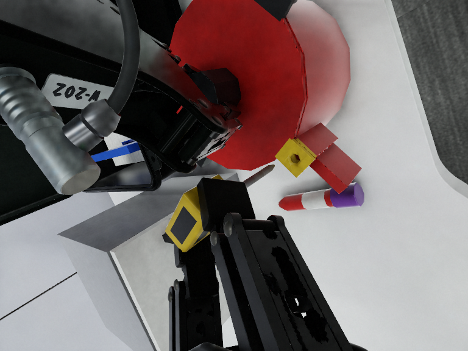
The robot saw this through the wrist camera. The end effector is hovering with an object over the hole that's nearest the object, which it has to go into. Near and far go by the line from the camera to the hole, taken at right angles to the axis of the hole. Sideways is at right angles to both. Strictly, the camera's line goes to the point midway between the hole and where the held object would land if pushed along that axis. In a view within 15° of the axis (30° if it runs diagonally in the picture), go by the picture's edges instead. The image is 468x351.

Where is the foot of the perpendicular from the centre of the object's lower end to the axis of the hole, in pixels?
(282, 167)

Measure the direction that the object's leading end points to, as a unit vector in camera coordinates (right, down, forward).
[0.61, -0.36, 0.71]

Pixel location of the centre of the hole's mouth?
(294, 159)

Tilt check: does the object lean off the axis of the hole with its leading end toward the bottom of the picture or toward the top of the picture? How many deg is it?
1° down

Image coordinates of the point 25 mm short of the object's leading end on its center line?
(250, 181)

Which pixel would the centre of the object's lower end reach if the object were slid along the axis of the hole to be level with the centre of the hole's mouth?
(285, 157)

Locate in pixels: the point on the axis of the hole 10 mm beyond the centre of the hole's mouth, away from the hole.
(286, 165)

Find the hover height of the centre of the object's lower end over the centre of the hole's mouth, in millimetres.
14

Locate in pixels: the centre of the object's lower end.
(274, 165)

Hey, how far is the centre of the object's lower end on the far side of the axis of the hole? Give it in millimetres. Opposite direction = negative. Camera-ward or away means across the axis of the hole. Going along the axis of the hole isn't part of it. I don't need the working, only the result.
4

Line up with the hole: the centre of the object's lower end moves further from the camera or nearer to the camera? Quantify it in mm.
4 mm nearer

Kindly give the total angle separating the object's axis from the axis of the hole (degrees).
1
